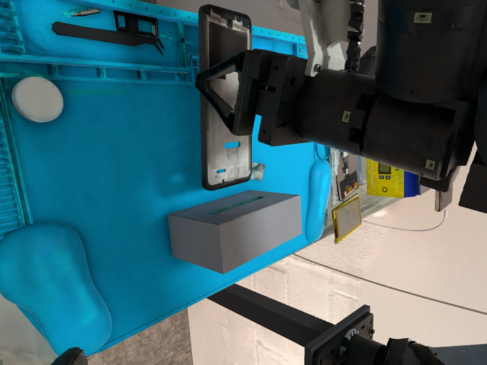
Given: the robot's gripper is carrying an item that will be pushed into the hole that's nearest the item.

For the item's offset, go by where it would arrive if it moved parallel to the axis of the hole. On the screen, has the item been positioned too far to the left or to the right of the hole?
It has been positioned too far to the left.

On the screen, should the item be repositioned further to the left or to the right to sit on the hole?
It should be repositioned further to the right.

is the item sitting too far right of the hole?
no

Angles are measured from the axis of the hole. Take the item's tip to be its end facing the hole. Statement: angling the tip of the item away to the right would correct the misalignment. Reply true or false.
true

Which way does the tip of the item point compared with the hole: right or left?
Left
